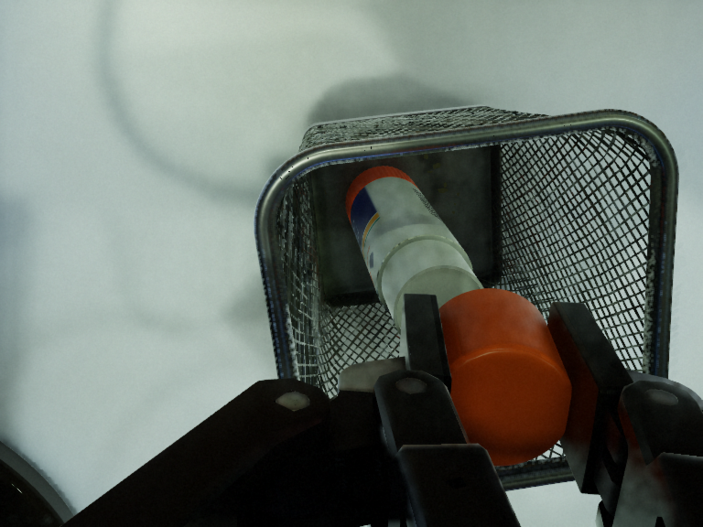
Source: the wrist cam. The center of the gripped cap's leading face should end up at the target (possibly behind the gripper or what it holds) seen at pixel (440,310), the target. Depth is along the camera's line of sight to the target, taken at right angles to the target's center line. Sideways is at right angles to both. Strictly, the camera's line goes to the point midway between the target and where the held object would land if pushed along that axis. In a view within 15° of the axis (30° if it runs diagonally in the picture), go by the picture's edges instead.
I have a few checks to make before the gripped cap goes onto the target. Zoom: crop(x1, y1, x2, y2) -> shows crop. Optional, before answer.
crop(350, 180, 630, 460)
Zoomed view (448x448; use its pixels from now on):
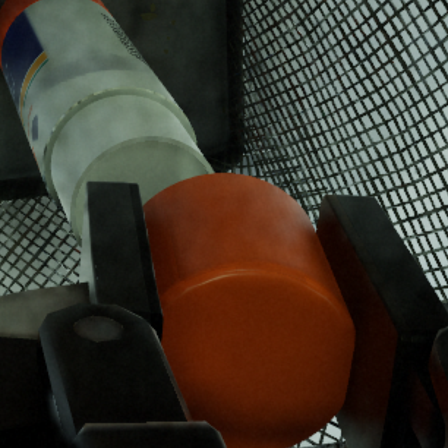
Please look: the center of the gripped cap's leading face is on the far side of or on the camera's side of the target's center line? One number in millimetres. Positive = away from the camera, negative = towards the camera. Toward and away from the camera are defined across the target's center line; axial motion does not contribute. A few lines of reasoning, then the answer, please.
Leading end at (217, 263), target at (145, 207)
Gap along the axis ≈ 26.3 mm
Pushed straight on, it lands at (171, 187)
Its miss has a component of 4.9 px towards the camera
Scale that way ≈ 5.74 px/mm
Offset = 4.9 / 5.74 = 0.9 mm
=> -0.9
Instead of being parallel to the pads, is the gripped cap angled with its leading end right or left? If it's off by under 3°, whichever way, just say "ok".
ok
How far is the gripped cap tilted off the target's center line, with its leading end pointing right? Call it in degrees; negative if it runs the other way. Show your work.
Leading end at (217, 263)
20 mm back along its center line: (238, 343)
If it were straight, that would be at (262, 337)
The difference has a component of 23.7 px left
At about 8.28 px/mm, that's 23.7 / 8.28 = 2.9 mm
Its rear end leans asin(2.9 / 20) = 8° that way, so its leading end points right
=> 8
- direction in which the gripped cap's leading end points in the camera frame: [0.03, -0.39, 0.92]
